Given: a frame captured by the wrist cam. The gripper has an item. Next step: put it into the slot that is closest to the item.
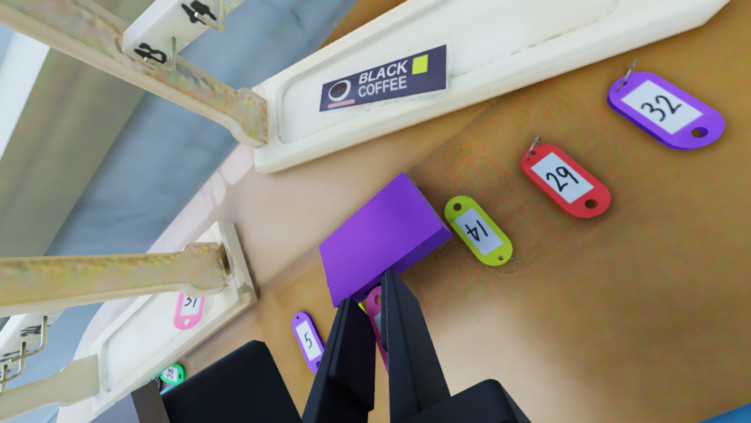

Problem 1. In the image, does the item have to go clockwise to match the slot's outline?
Yes.

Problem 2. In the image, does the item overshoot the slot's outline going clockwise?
No.

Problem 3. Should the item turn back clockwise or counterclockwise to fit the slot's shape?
clockwise

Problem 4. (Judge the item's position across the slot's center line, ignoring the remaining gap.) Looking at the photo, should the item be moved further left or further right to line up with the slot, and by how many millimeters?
Further right, 2.3 mm
